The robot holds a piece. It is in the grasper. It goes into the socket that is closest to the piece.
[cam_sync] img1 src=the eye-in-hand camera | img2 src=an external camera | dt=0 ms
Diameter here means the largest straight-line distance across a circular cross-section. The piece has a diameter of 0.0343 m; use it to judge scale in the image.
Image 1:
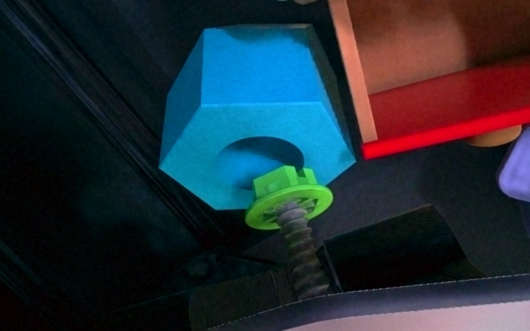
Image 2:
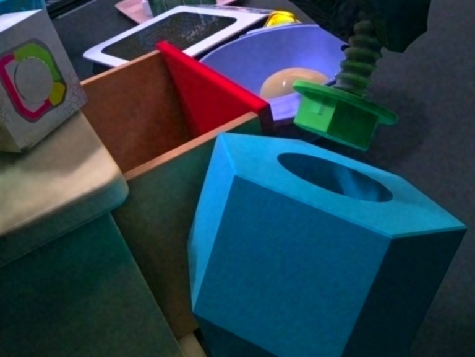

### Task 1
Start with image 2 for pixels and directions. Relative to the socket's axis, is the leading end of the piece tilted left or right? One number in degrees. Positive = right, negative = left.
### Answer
-1
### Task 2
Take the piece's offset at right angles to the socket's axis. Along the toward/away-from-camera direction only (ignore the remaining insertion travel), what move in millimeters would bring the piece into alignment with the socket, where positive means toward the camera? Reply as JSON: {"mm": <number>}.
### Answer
{"mm": 6.4}
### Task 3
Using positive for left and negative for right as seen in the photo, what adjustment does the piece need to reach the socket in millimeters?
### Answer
-5.2 mm
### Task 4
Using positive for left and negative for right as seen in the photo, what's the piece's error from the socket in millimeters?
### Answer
+5.2 mm
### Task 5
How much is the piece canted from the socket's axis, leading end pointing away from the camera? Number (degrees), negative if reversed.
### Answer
-12
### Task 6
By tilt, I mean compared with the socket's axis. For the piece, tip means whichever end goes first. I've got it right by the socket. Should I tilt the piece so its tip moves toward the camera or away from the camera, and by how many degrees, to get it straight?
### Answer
Tip away from the camera, 12°
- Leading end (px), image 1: (280, 181)
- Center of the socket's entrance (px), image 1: (259, 165)
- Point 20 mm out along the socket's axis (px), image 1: (262, 208)
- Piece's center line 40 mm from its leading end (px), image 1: (310, 282)
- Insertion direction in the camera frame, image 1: [-0.07, -0.80, 0.59]
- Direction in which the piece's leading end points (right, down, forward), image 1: [-0.24, -0.84, 0.48]
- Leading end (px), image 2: (330, 137)
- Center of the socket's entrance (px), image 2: (334, 175)
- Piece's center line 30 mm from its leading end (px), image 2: (365, 47)
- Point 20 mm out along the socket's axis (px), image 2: (357, 114)
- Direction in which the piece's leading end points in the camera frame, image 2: [-0.35, 0.93, 0.11]
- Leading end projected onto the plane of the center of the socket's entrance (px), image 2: (320, 165)
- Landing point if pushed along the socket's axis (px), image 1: (278, 162)
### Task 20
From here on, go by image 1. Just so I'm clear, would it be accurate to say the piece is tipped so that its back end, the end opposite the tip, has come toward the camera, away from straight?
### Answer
No
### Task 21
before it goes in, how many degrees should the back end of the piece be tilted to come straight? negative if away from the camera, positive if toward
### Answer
+7°
